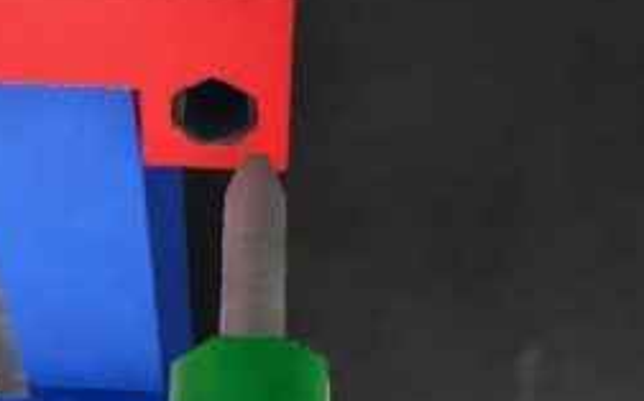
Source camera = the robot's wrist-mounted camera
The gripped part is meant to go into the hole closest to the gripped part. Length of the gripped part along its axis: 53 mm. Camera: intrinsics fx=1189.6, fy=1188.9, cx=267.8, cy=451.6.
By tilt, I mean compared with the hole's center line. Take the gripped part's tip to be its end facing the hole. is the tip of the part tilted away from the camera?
no
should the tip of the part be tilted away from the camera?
yes
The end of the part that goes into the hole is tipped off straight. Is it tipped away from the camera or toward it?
toward
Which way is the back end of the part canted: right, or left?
It's canted right.
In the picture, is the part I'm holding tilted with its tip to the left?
Yes
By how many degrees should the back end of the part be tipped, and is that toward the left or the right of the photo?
2°, toward the left.
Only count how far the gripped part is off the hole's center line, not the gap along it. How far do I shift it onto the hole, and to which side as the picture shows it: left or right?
4.7 mm to the left
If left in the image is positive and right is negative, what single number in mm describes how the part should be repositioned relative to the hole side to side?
+4.7 mm
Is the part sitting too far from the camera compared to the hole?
No
